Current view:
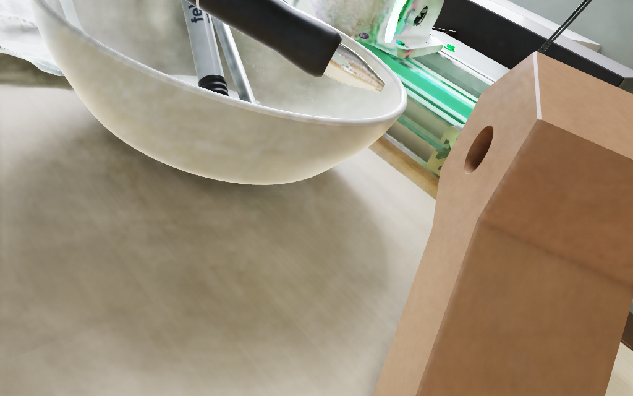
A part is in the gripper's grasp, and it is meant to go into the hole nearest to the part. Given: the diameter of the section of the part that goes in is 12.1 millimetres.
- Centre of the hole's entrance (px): [478, 149]
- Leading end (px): [382, 88]
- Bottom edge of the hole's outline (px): [465, 173]
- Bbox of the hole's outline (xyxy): [464, 125, 493, 173]
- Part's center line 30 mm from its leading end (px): [273, 23]
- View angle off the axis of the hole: 71.6°
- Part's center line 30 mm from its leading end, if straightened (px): [266, 38]
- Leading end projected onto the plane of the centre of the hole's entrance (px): [497, 138]
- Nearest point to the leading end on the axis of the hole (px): [372, 104]
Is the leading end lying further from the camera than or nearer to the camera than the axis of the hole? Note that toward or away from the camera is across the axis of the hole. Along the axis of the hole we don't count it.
Nearer
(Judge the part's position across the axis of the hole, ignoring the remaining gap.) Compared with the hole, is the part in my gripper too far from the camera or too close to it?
It's too close to the camera.
